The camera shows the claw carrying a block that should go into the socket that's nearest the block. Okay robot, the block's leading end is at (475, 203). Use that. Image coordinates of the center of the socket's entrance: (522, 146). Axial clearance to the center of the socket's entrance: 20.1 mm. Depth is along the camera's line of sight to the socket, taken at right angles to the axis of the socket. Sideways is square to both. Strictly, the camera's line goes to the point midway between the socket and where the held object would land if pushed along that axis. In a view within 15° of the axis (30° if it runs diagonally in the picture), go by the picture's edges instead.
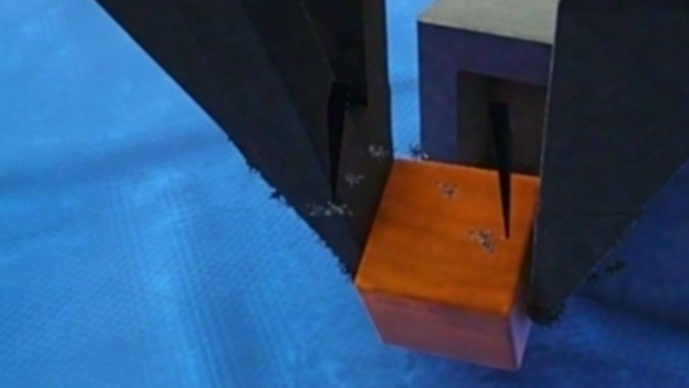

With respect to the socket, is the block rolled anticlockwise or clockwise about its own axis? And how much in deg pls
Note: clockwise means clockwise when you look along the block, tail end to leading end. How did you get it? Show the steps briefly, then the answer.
Across its leading end, its midline runs from (406, 192) to (548, 214)
Matched to the socket, that would run from (407, 194) to (548, 213)
So it's rolled about 3° clockwise
=> Clockwise, 3°
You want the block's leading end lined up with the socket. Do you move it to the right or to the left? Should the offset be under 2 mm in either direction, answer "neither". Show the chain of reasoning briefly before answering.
Leading end at (475, 203), socket at (522, 146)
Gap along the axis ≈ 20.1 mm
Pushed straight in, it lands at (521, 146)
Its miss has a component of 1.1 px to the left
Scale that way ≈ 5.38 px/mm
Offset = 1.1 / 5.38 = 0.2 mm
=> neither
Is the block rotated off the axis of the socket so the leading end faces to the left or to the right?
Left
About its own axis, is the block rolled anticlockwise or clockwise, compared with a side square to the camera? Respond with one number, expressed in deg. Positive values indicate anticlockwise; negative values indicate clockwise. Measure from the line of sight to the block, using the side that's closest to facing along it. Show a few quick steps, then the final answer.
Across its leading end, its midline runs from (406, 192) to (548, 214)
Square to the camera, that would run from (405, 184) to (547, 222)
So it's rolled about 13° anticlockwise
=> 13
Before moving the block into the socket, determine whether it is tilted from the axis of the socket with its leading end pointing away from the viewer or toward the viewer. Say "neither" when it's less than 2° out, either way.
Toward
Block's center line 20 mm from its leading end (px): (446, 306)
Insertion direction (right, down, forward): [0.52, -0.60, 0.61]
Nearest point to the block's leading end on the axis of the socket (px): (477, 203)
